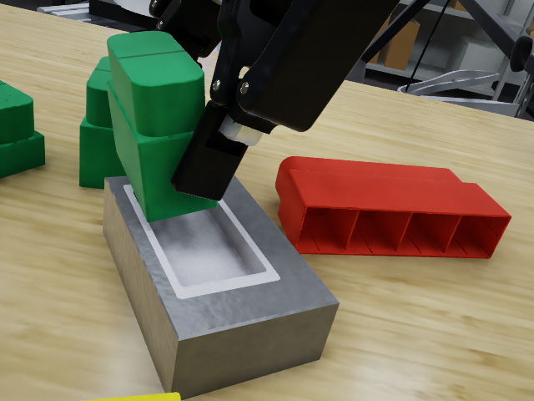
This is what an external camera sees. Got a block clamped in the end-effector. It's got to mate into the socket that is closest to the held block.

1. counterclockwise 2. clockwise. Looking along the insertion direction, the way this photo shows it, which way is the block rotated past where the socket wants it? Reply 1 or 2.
2
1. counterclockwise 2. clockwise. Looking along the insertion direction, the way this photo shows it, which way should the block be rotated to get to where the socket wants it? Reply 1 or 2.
1
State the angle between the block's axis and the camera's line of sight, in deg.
57°
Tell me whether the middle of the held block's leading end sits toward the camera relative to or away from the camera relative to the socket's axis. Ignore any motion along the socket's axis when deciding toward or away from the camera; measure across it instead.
Away
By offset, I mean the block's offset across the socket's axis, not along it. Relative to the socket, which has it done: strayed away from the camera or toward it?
away
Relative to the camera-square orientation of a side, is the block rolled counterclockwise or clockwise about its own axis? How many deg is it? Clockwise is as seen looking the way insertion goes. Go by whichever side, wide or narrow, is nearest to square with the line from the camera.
Counterclockwise, 13°
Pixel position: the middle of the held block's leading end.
[163, 176]
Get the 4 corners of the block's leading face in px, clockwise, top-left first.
[116, 150], [176, 140], [218, 206], [147, 223]
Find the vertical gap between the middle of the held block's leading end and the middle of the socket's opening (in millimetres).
6.4 mm
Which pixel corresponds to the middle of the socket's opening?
[195, 228]
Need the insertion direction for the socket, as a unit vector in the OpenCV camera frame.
[-0.19, 0.84, 0.50]
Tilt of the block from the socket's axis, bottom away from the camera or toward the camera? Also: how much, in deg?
Away, 4°
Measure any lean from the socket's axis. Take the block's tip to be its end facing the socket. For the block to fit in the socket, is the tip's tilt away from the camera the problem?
Yes
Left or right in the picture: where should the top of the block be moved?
Right
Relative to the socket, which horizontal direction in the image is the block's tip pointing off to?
Right
